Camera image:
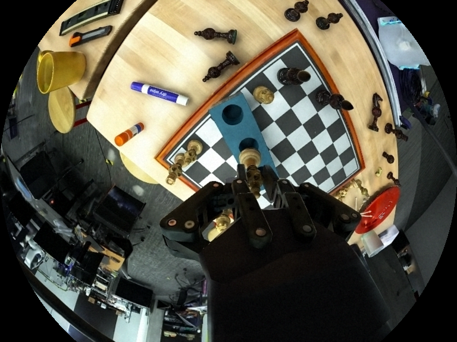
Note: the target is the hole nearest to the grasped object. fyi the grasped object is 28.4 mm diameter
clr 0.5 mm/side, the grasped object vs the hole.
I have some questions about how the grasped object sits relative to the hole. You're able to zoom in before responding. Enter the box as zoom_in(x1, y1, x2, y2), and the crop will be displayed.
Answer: zoom_in(210, 110, 320, 220)
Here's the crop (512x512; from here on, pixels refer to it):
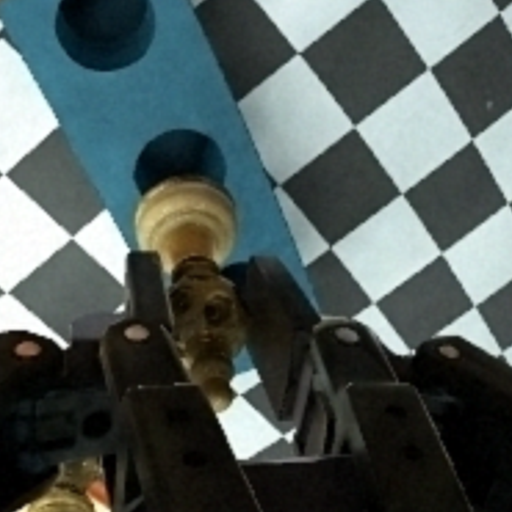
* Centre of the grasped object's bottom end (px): (185, 217)
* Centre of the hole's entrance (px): (180, 172)
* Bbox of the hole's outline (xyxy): [133, 129, 226, 214]
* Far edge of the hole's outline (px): (190, 212)
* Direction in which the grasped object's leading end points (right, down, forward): [0.00, -0.63, 0.78]
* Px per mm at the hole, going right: 3.2
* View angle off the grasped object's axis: 34.7 deg
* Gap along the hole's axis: 36 mm
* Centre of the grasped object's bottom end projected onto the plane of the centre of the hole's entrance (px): (173, 166)
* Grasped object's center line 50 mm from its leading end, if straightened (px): (210, 324)
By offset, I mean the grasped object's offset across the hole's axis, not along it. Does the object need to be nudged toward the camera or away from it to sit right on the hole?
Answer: Away from it
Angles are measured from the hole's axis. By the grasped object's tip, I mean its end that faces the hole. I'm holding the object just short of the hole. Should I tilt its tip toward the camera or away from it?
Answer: Away from the camera.
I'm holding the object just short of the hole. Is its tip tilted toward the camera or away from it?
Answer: Toward the camera.
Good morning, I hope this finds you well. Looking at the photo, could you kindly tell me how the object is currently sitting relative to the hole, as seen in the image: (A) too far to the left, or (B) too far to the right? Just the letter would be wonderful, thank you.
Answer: A
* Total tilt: 7.0 deg
